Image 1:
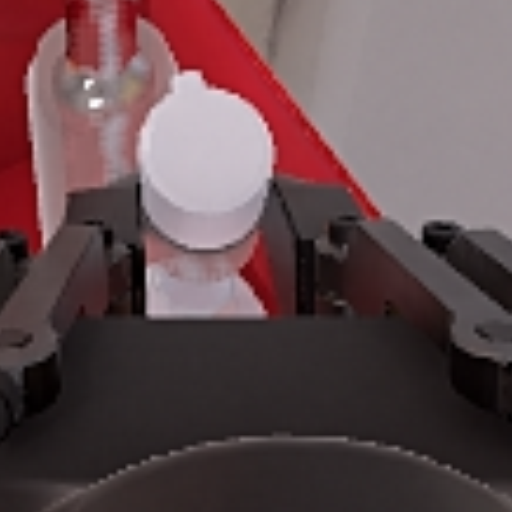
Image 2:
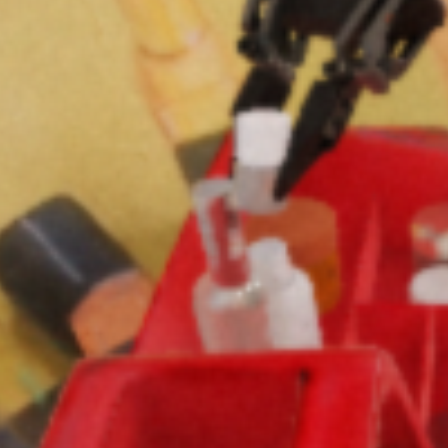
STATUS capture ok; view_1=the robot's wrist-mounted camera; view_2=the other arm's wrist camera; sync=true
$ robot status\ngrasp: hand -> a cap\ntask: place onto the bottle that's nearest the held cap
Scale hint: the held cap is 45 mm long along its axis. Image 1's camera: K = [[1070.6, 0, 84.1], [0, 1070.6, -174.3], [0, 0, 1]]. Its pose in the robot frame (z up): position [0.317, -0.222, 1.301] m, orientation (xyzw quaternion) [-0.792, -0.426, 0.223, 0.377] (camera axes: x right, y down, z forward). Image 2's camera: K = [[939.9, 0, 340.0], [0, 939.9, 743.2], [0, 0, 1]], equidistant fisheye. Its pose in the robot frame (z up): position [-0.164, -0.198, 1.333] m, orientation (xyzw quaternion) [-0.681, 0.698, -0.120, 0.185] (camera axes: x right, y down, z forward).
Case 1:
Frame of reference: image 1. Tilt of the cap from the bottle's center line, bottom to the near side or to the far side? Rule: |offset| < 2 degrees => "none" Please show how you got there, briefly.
If it were straight, the cap would be seen about 32° from end-on
It's seen about 16° from end-on
Its tail end leans 32 - 16 = 16° to the near side, so its bottom points to the far side
So: far side
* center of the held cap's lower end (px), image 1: (198, 222)
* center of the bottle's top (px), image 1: (193, 274)
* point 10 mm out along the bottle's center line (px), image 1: (195, 250)
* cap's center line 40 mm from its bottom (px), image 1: (205, 156)
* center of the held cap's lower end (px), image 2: (260, 205)
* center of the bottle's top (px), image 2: (265, 250)
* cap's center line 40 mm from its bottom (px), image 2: (263, 126)
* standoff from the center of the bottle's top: 24.8 mm
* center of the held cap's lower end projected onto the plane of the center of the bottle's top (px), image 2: (268, 247)
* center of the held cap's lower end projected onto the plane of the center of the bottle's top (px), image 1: (194, 284)
